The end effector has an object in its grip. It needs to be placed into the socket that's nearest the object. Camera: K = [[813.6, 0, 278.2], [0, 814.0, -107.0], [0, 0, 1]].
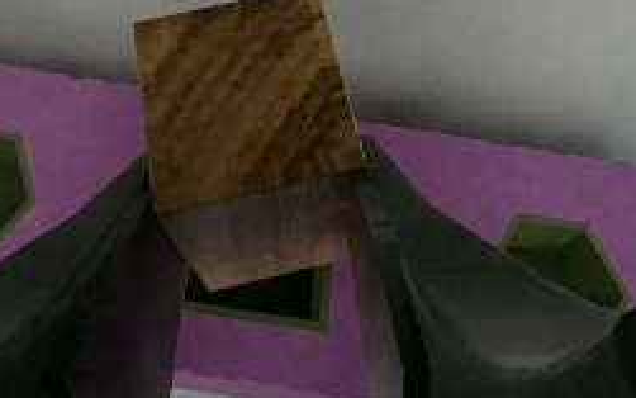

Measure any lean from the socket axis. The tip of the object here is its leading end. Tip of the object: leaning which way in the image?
Right
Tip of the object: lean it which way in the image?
Left
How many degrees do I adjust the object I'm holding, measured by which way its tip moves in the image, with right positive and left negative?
-7°
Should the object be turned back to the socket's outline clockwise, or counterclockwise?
clockwise
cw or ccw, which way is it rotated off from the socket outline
ccw
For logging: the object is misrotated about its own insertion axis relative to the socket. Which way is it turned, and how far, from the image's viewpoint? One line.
counterclockwise 19 degrees
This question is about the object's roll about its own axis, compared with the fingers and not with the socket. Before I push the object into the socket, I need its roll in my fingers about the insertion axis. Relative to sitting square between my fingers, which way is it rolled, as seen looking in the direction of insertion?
Counterclockwise
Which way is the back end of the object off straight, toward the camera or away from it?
Toward the camera, by 5°.
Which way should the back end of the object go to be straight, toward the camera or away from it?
Away from the camera, by 5°.
